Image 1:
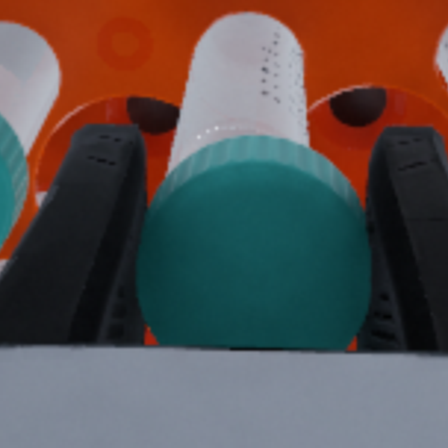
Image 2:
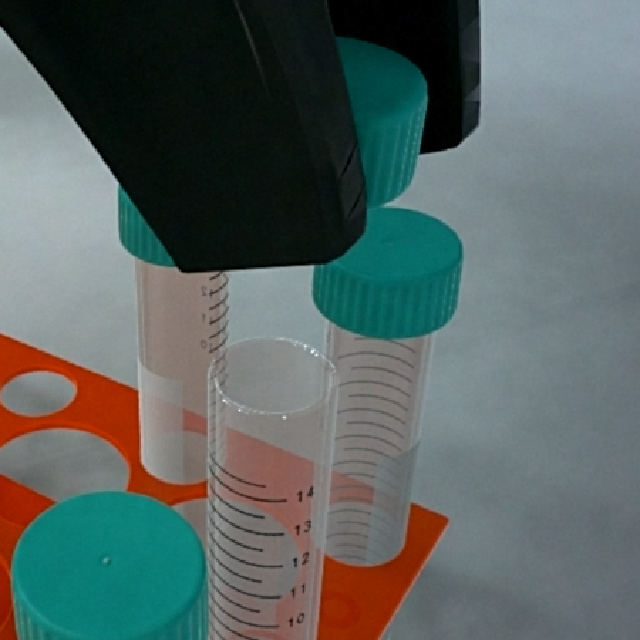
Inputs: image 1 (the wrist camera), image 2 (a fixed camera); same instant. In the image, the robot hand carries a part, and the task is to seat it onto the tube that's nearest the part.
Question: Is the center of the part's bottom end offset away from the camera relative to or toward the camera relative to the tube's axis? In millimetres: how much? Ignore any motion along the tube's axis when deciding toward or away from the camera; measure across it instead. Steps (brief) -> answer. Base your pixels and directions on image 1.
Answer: Image 1: leading end at (255, 246), tube at (238, 189)
Image 2: leading end at (311, 162), tube at (273, 375)
Let g be the gap along the axis, d the offset away from image 1's camera, and s the offset to the right in image 1
s ≈ 2.1 mm
In image 1 it looks 5.1 mm out along the axis: 0.29 g + 0.96 d - 0.02 s = 5.1
In image 2 it looks 23.3 mm out along the axis: 0.78 g + 0.33 d - 0.54 s = 23.3
Solving: g = 33.3 mm, d = -4.7 mm
So: toward, 4.7 mm
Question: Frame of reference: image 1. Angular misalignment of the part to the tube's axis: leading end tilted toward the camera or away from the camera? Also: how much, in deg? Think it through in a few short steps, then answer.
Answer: If it were straight, the part would be seen about 19° from end-on
It's seen about 15° from end-on
Its back end leans 19 - 15 = 4° toward the camera, so its leading end points away from the camera
So: away, 4 degrees
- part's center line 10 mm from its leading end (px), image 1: (254, 277)
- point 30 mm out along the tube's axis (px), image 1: (231, 282)
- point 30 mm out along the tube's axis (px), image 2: (282, 171)
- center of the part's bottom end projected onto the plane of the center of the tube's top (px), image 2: (296, 398)
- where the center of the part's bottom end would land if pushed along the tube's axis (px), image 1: (259, 149)
